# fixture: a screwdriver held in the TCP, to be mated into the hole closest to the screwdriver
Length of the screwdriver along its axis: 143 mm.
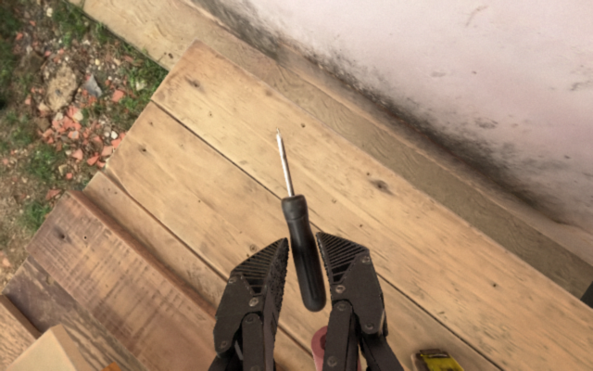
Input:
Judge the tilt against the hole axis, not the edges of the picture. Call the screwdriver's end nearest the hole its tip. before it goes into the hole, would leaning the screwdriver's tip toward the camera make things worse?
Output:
yes
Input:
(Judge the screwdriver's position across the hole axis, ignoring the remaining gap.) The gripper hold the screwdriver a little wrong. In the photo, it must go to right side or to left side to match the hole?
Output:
Right side
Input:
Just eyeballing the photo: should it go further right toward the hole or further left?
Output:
It should go further right.
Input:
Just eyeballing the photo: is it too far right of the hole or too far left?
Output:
It's too far left.
